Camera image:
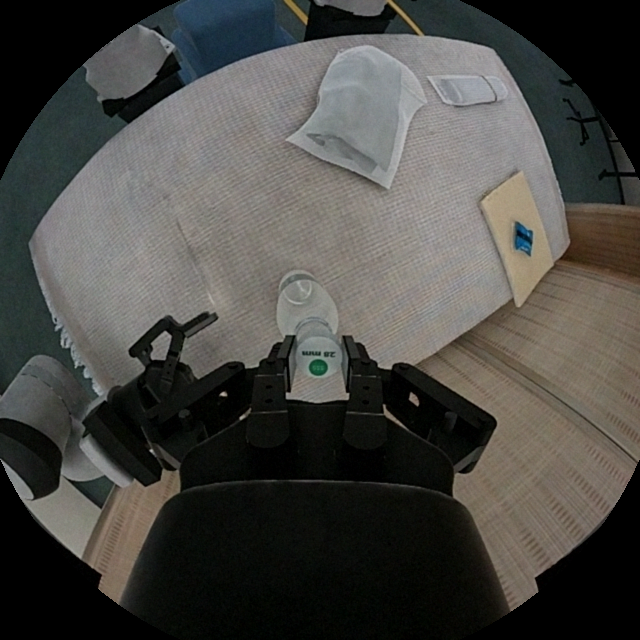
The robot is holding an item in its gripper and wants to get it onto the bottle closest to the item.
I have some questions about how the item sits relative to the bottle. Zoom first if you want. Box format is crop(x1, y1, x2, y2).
crop(260, 290, 360, 390)
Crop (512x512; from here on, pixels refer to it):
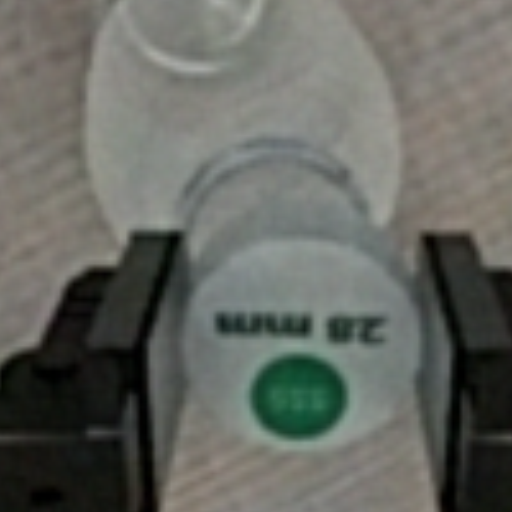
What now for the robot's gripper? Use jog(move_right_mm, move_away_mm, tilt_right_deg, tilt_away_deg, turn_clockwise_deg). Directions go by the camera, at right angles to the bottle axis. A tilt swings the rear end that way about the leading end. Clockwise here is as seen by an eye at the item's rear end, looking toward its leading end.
jog(-0.7, 2.2, 8, 3, 0)
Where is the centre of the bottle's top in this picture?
(284, 276)
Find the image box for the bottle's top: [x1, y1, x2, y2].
[196, 191, 373, 356]
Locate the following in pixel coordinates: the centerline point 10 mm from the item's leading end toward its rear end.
(300, 336)
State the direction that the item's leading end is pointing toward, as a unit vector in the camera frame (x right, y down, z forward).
[0.00, -0.28, 0.96]
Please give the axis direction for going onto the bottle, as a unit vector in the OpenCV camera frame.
[-0.15, -0.29, 0.95]
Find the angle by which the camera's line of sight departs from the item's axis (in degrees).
23°
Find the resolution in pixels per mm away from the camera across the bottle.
6.3
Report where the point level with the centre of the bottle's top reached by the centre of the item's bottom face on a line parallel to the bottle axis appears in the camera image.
(285, 261)
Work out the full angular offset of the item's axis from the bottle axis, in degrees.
9°
